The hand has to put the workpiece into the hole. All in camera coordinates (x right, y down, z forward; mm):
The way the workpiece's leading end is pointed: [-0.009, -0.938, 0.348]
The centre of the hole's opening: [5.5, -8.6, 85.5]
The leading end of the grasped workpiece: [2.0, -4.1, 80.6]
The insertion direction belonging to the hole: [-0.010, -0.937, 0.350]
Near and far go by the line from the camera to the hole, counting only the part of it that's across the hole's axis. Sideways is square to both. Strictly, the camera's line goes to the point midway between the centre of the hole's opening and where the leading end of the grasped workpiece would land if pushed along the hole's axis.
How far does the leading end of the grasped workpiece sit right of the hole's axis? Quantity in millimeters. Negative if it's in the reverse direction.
-3.3
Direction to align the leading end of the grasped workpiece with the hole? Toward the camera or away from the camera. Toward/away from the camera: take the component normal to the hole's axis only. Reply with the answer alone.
away
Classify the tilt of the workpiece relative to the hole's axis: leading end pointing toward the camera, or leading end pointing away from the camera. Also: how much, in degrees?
0 degrees
